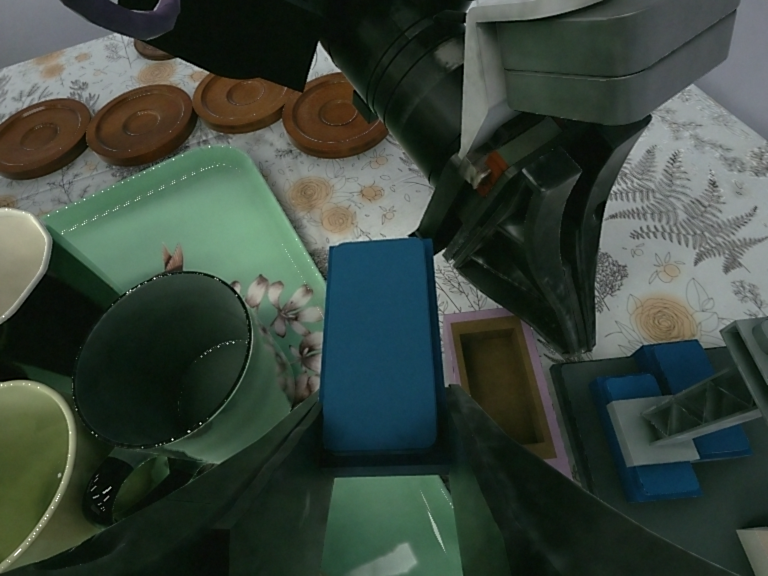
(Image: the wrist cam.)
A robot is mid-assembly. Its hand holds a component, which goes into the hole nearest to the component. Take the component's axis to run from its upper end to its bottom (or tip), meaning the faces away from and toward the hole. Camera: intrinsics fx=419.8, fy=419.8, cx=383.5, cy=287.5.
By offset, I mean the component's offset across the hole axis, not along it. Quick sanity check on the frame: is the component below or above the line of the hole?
Below
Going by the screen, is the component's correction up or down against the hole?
The correction is up on the screen.
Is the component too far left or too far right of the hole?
left
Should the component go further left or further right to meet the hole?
right
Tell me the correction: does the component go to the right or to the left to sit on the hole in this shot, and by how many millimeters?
To the right, 52.5 millimeters
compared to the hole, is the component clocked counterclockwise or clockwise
clockwise
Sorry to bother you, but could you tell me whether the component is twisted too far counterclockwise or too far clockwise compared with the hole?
Clockwise
